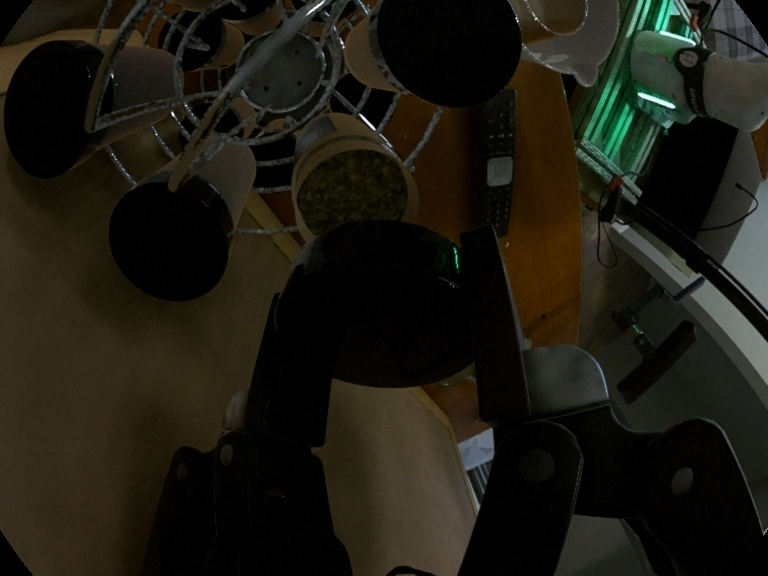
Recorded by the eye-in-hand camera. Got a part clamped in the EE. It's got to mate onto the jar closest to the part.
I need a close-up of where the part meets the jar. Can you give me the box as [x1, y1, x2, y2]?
[220, 160, 560, 500]
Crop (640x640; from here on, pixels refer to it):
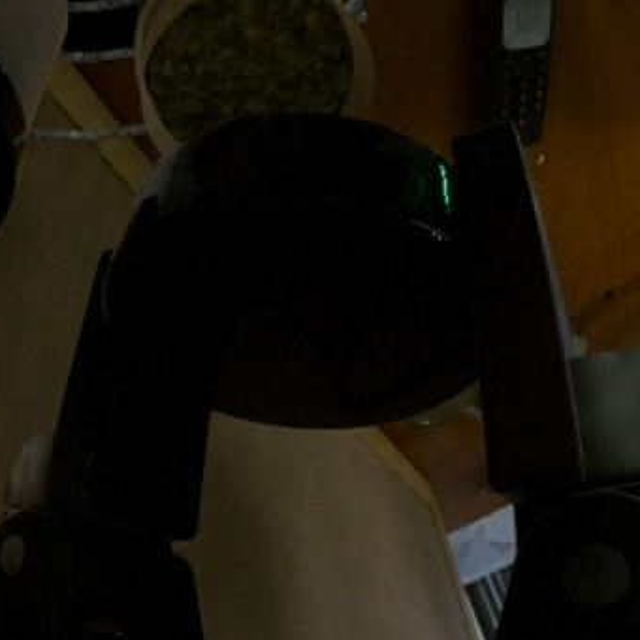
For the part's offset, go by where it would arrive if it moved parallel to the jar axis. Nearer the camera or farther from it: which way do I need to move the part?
Nearer the camera.
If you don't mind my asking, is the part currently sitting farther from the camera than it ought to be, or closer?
farther
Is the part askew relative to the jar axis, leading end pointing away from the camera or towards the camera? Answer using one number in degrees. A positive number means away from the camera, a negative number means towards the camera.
-4
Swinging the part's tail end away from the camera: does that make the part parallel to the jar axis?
no
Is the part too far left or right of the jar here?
left
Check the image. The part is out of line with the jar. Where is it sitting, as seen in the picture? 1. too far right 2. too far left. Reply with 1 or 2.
2
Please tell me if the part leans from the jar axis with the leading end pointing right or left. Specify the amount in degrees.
right, 19°
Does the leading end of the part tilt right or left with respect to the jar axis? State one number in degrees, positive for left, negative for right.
-19
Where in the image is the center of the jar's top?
(254, 77)
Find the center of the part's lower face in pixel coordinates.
(308, 261)
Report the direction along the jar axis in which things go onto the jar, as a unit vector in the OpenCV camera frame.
[-0.23, -0.61, 0.75]
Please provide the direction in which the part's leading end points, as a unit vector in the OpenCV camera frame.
[0.07, -0.74, 0.67]
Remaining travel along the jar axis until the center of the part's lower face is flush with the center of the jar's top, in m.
0.0426 m
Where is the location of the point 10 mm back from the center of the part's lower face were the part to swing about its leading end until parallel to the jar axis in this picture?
(329, 319)
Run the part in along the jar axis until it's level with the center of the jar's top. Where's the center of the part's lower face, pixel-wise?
(254, 111)
